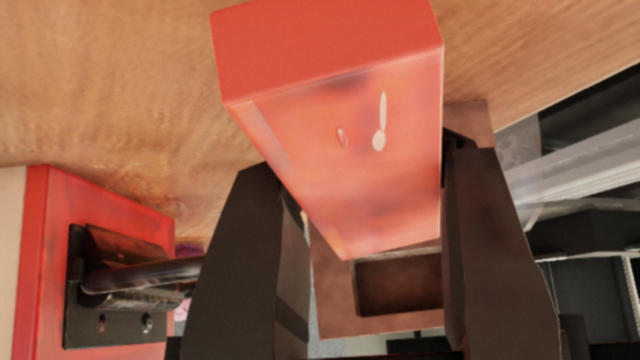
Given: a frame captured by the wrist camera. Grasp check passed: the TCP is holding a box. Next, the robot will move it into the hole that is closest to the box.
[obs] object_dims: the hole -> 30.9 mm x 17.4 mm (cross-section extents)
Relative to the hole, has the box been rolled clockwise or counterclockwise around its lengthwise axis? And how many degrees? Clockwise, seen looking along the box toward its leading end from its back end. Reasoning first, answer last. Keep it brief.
Across its leading end, its midline runs from [335, 237] to [433, 213]
Matched to the hole, that would run from [334, 231] to [434, 218]
So it's rolled about 6° counterclockwise
Answer: Counterclockwise, 6 deg

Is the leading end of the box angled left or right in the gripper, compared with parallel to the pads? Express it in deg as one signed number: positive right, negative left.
-2

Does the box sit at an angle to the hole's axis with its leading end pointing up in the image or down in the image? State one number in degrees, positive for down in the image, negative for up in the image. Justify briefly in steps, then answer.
Leading end at [383, 225]
50 mm back along its center line: [369, 158]
If it were straight, that would be at [374, 181]
The difference has a component of 23.3 px up in the image
At about 5.03 px/mm, that's 23.3 / 5.03 = 4.6 mm
Its back end leans asin(4.6 / 50) = 5° that way, so its leading end points down in the image
Answer: 5

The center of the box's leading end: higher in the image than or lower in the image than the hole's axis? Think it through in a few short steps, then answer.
Leading end at [383, 225], hole at [406, 280]
Gap along the axis ≈ 9.1 mm
Pushed straight in, it lands at [385, 230]
Its miss has a component of 50.7 px up in the image
Scale that way ≈ 3.47 px/mm
Offset = 50.7 / 3.47 = 14.6 mm
Answer: Higher

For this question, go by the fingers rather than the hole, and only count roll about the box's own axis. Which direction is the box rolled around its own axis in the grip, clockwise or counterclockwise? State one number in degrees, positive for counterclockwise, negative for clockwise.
9

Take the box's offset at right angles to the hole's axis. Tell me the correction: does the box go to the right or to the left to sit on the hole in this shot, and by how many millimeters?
To the right, 5.5 millimeters

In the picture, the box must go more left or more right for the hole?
More right

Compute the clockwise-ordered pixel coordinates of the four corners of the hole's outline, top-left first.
[348, 257], [455, 243], [466, 305], [356, 318]

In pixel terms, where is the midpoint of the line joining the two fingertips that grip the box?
[365, 157]

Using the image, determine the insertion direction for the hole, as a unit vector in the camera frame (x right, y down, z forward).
[0.15, 0.25, 0.96]

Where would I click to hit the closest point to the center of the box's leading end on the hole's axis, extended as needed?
[406, 278]

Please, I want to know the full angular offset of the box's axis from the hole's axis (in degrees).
5 deg
